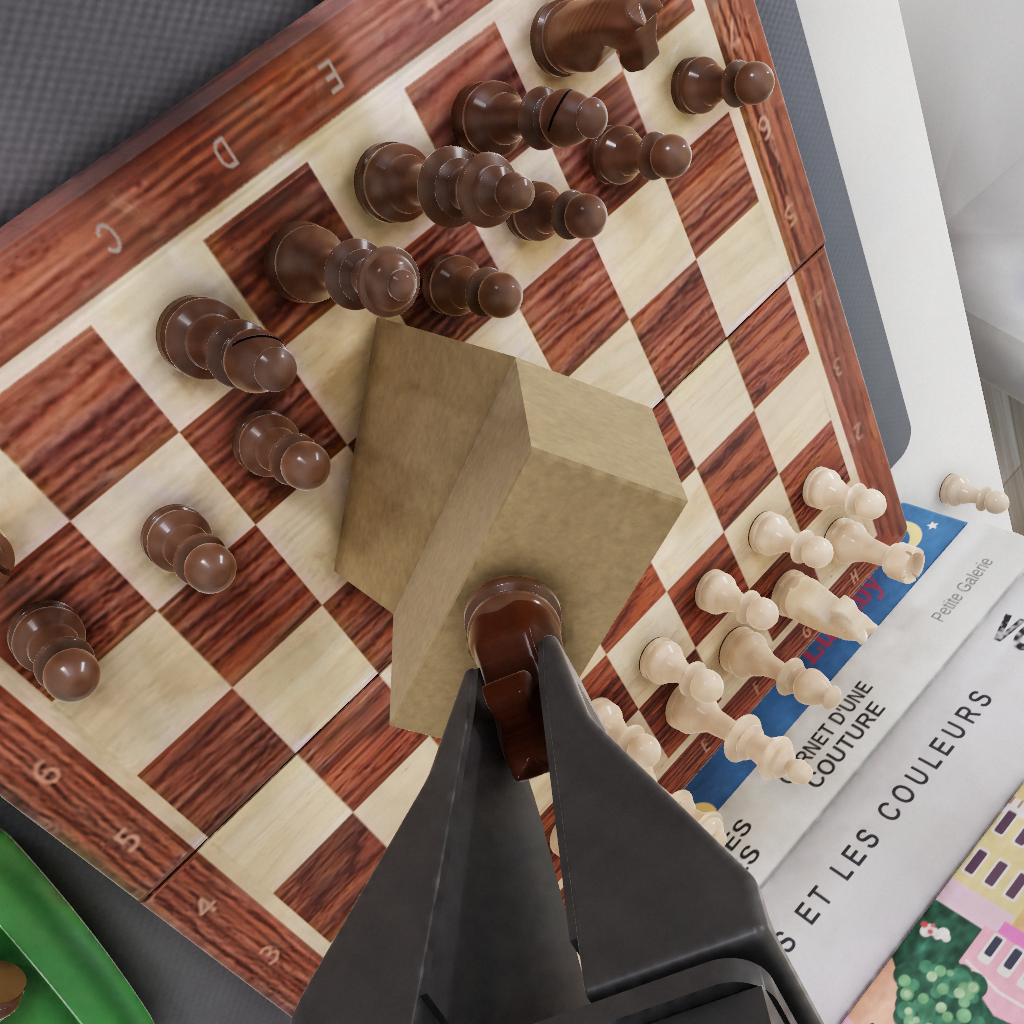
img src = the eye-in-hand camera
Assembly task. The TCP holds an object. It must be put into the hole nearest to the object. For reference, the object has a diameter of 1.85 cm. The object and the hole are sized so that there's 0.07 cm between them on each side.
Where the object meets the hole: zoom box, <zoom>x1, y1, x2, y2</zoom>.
<zoom>370, 490, 700, 820</zoom>
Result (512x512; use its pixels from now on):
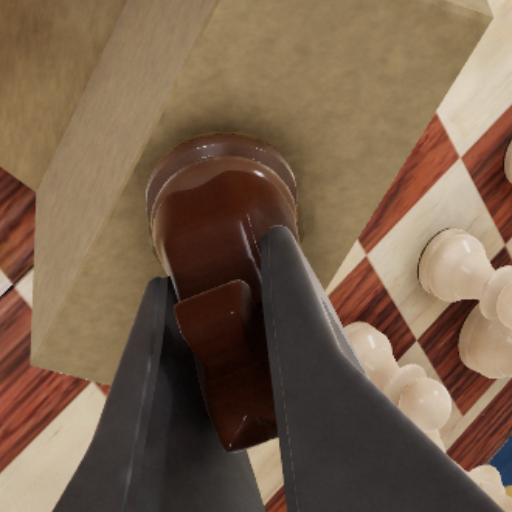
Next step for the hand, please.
Move the object 0.87 cm away from the viewer. Then push it straight in.
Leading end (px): (220, 191)
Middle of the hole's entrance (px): (227, 231)
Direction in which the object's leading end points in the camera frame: [-0.07, -0.55, 0.83]
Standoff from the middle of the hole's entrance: 0.25 cm
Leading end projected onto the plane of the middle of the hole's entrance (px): (219, 178)
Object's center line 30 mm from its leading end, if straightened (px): (240, 367)
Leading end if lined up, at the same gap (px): (228, 244)
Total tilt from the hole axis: 0°
